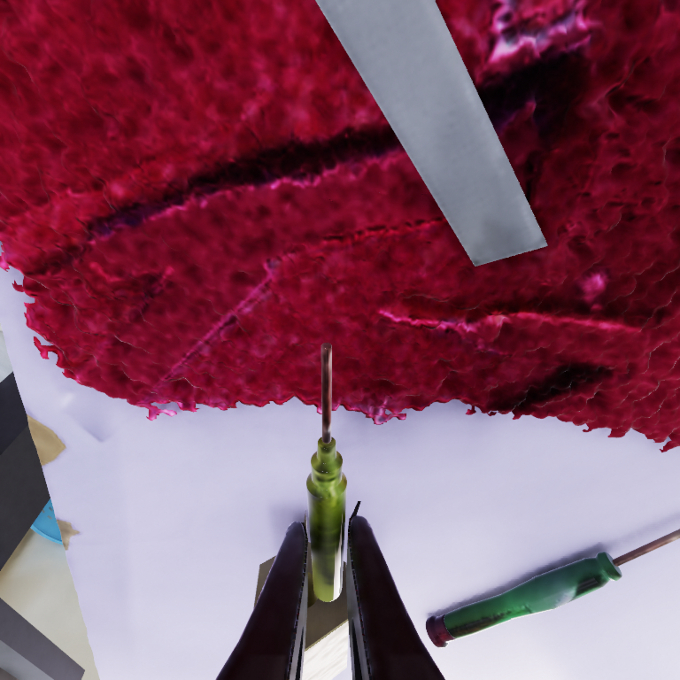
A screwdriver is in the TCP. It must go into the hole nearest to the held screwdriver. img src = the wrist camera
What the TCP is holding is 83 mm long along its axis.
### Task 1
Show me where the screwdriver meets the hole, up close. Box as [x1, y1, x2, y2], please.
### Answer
[240, 470, 450, 680]
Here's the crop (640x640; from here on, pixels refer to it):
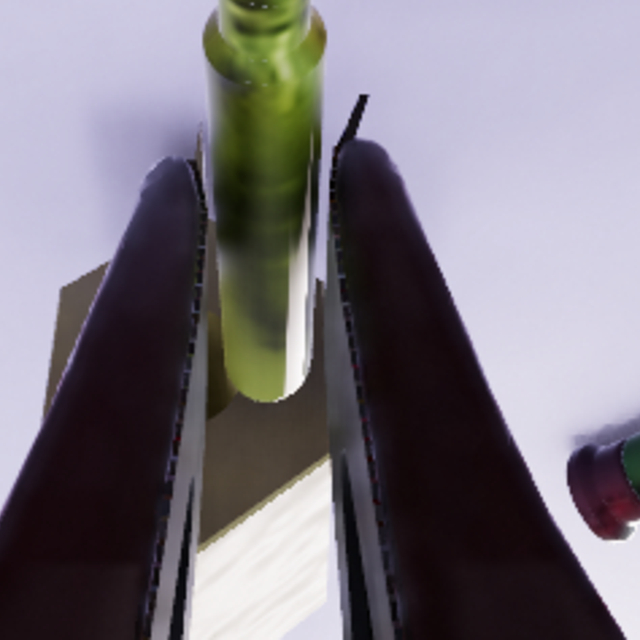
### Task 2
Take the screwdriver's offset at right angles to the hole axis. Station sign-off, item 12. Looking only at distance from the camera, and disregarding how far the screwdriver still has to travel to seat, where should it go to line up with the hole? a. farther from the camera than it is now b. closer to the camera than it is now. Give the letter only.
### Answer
a
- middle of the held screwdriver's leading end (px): [267, 357]
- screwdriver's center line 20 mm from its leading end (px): [266, 241]
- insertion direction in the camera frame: [0.00, 0.84, 0.55]
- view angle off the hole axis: 24.0°
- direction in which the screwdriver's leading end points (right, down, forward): [-0.01, 0.84, 0.55]
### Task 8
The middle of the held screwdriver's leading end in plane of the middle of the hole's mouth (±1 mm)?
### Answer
no
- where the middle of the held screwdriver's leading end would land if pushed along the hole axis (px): [270, 448]
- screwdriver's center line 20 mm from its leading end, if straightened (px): [264, 241]
